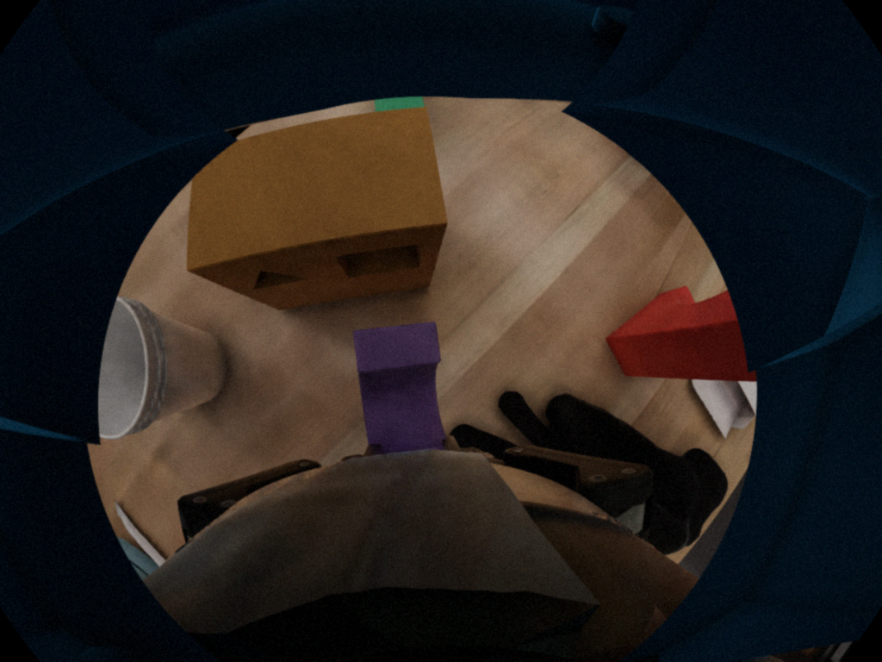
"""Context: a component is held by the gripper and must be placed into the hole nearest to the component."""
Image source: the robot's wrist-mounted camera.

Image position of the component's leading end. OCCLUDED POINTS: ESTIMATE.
(391, 330)

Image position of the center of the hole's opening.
(381, 262)

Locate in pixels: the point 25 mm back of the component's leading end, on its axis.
(397, 380)

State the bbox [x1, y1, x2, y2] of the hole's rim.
[334, 243, 422, 277]

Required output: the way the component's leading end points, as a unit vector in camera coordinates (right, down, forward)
[-0.13, -0.99, 0.08]

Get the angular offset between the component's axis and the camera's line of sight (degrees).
84°

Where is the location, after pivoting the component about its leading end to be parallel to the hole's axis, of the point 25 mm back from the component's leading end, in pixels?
(398, 380)

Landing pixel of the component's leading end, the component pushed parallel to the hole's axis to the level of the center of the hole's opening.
(382, 265)

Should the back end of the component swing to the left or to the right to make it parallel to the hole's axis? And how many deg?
Right, 1°

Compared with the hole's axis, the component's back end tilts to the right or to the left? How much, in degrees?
Left, 1°

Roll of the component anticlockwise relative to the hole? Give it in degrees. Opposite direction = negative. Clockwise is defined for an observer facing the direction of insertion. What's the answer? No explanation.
-8

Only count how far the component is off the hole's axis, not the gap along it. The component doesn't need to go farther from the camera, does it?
No, it doesn't.

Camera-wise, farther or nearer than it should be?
Farther

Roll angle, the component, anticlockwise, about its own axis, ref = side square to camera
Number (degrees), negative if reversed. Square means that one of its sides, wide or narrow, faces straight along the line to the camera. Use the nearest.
-6

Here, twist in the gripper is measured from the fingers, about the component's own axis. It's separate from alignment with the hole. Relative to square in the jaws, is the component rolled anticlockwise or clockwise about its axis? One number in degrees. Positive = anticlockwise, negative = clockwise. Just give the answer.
-8
